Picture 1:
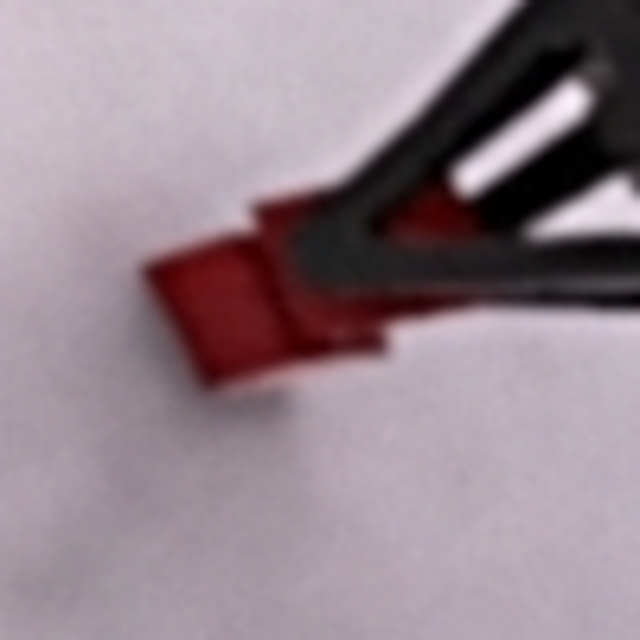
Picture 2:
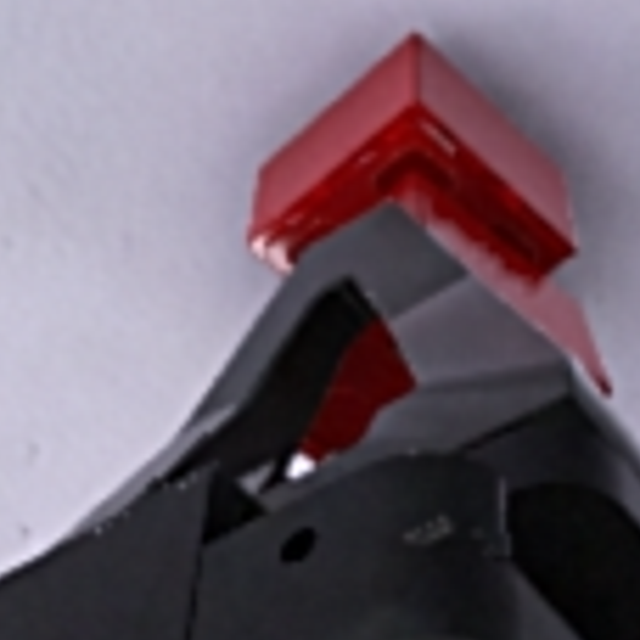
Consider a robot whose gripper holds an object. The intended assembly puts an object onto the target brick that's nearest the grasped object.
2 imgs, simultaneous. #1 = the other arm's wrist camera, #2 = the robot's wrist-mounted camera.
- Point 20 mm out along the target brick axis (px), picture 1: [431, 255]
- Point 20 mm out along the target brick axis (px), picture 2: [412, 352]
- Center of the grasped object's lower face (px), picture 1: [320, 265]
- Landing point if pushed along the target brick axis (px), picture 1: [296, 273]
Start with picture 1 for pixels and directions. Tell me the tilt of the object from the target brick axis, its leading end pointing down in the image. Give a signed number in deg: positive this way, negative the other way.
-6
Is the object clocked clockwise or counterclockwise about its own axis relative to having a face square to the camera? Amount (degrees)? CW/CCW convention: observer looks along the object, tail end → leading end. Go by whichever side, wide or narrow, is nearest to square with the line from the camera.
Clockwise, 2°
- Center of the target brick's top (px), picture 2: [412, 257]
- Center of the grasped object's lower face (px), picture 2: [417, 320]
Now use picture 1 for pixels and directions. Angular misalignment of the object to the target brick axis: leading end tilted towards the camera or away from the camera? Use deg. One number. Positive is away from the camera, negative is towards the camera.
+2
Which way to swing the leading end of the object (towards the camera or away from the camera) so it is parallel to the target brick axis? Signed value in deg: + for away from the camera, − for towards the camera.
-2
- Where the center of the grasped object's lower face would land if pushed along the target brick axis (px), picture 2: [417, 299]
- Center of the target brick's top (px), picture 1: [321, 289]
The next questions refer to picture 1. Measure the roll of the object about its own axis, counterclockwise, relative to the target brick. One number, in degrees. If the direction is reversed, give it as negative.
+3
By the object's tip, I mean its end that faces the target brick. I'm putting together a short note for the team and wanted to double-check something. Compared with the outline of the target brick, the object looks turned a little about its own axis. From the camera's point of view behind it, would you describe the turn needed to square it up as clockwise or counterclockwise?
Clockwise
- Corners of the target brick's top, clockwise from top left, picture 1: [246, 232], [328, 226], [397, 346], [314, 355]
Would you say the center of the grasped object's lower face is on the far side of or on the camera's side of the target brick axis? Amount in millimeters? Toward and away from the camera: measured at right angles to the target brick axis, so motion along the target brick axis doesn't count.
Camera's side, 4.7 mm
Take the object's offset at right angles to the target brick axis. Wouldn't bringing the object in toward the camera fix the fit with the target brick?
No
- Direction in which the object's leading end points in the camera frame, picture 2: [-0.10, -0.58, 0.81]
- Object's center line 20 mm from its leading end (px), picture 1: [435, 239]
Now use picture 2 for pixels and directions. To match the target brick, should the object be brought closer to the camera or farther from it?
Closer
